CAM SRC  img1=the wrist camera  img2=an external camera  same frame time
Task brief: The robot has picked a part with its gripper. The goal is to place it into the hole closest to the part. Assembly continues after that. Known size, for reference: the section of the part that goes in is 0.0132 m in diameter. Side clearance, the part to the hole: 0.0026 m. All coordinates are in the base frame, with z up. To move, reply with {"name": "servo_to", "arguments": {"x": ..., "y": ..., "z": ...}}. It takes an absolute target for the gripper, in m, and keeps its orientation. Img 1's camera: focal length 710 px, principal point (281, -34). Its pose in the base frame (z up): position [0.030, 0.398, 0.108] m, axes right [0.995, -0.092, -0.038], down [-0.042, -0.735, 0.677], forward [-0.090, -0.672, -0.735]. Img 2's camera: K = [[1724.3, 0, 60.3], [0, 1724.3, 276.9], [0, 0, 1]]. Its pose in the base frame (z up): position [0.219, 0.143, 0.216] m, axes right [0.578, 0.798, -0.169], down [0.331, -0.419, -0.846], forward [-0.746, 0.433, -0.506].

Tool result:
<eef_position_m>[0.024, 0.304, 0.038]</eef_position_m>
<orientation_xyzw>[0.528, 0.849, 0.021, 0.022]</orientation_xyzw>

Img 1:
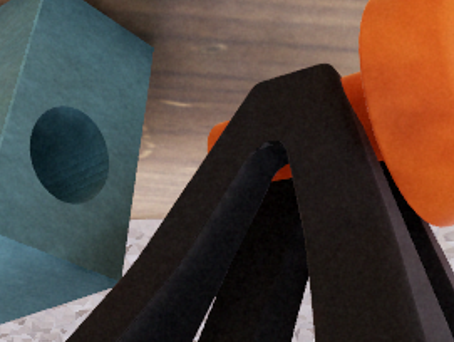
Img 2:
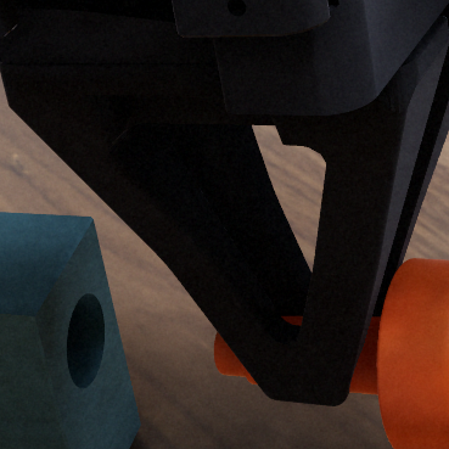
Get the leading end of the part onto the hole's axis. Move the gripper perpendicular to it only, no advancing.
{"name": "servo_to", "arguments": {"x": 0.020, "y": 0.311, "z": 0.031}}
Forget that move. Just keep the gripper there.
{"name": "servo_to", "arguments": {"x": 0.024, "y": 0.304, "z": 0.038}}
